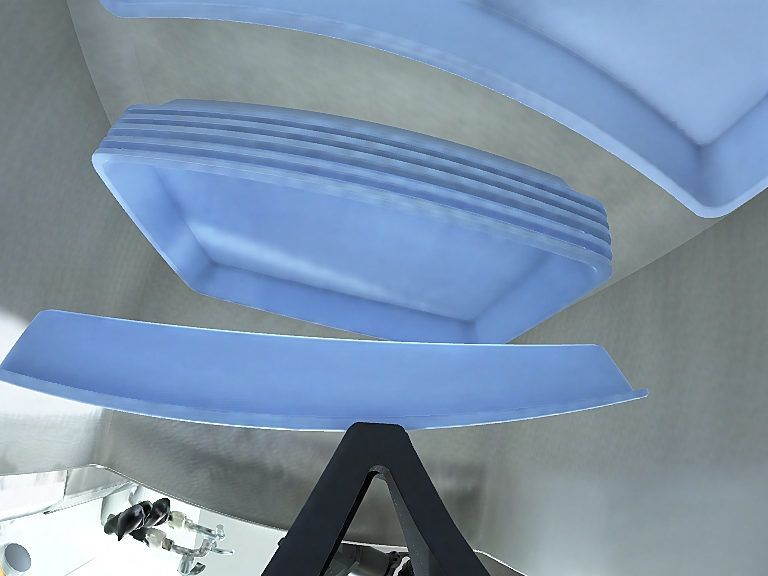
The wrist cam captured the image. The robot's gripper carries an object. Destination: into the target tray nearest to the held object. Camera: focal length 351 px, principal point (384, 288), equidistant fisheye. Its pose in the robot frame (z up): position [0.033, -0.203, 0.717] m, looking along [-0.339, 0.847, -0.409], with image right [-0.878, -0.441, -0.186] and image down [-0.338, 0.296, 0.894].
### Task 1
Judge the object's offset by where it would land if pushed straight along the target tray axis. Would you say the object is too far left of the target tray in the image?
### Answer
No
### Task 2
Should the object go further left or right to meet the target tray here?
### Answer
left
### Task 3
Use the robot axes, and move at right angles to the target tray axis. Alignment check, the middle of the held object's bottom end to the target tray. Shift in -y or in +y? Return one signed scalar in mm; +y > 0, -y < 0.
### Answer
18
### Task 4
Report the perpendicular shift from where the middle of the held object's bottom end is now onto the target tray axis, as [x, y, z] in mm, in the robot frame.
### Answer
[8.8, 17.9, 0.0]
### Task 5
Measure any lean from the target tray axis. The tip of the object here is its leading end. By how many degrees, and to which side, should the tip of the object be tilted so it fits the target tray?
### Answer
12° to the right
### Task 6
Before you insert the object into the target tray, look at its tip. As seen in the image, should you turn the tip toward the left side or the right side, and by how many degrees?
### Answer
The right side, 12 degrees
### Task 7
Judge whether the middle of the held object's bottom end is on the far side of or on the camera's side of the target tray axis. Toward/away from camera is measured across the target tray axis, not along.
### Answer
camera's side
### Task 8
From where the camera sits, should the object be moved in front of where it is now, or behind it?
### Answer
behind
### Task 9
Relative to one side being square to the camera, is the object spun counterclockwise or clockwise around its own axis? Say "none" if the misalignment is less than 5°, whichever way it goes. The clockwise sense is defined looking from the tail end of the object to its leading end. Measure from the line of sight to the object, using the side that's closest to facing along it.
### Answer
clockwise
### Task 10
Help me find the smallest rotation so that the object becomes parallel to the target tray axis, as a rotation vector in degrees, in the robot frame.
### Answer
[-3, 12, 0]
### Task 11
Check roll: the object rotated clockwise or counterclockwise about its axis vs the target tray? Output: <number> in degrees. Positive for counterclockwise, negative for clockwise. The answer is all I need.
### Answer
-9
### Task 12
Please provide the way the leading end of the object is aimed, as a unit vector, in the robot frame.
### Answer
[0.20, 0.05, -0.98]
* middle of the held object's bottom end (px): (327, 372)
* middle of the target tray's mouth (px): (328, 283)
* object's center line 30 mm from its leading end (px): (327, 425)
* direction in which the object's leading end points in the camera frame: [-0.02, -0.93, 0.38]
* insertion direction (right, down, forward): [0.19, -0.89, 0.41]
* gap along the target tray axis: 59 mm
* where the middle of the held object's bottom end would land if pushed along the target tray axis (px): (350, 280)
